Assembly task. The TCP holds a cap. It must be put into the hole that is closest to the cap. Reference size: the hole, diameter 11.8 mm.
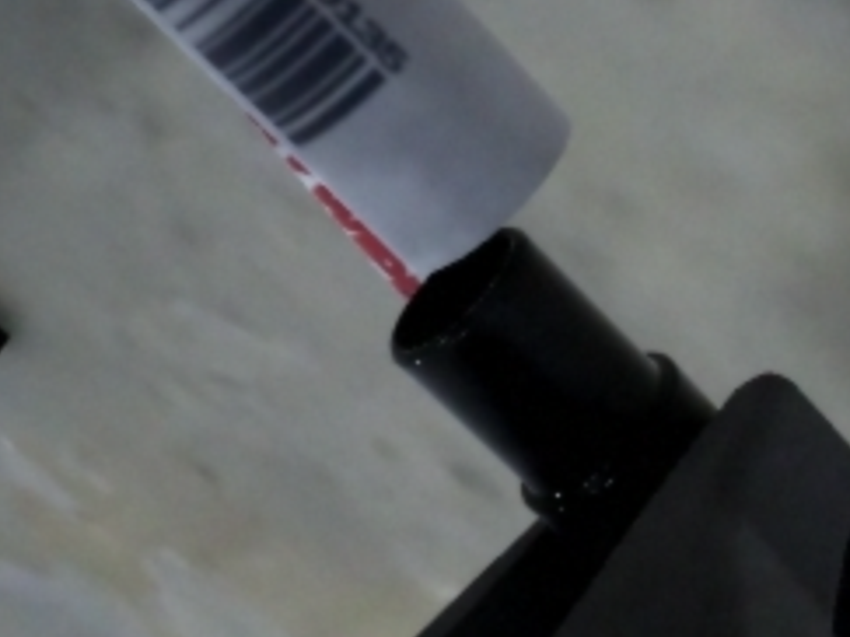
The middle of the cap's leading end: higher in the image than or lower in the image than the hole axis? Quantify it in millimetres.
Lower, 6.1 mm
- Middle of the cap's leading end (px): (451, 289)
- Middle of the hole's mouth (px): (490, 191)
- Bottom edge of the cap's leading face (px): (386, 355)
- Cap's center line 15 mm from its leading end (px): (604, 436)
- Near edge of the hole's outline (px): (513, 210)
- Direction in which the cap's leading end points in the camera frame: [-0.65, -0.66, -0.39]

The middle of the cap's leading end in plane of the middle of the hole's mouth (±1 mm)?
No
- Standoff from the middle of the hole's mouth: 2.9 mm
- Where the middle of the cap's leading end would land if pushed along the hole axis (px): (421, 259)
